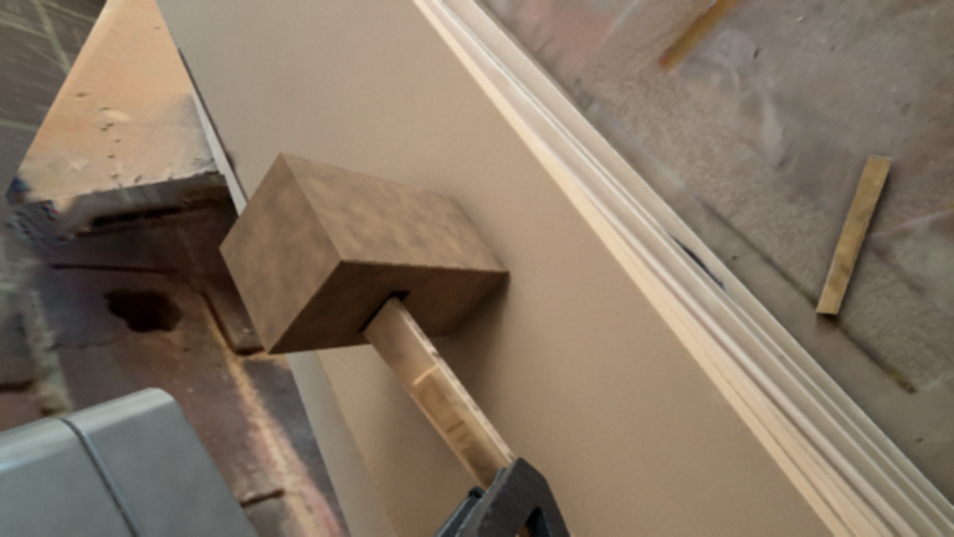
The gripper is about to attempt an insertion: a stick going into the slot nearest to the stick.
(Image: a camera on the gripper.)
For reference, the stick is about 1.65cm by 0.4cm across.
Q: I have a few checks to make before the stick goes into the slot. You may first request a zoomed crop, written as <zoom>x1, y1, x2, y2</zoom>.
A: <zoom>260, 280, 510, 530</zoom>
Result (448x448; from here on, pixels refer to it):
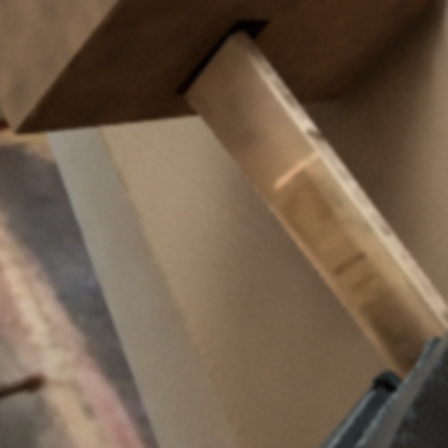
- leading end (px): (211, 58)
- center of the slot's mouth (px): (221, 57)
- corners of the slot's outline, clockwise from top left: (237, 19), (271, 19), (206, 92), (171, 94)
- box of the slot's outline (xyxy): [171, 19, 271, 94]
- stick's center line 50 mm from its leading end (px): (389, 289)
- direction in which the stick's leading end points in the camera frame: [-0.63, -0.76, 0.15]
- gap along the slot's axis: 2.0 mm
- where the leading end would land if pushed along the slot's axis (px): (206, 49)
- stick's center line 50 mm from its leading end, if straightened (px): (357, 311)
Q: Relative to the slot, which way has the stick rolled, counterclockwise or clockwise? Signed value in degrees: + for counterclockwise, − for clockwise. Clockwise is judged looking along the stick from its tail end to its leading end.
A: 2
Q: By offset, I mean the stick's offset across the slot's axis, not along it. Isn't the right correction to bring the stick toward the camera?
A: No
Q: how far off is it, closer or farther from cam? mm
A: closer, 6.1 mm
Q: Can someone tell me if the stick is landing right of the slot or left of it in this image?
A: It's landing left of it.
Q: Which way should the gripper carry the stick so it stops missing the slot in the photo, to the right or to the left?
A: It should carry it to the right.
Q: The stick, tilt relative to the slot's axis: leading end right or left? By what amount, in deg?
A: left, 7 deg
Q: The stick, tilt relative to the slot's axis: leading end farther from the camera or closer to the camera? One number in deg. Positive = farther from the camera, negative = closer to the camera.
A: -13
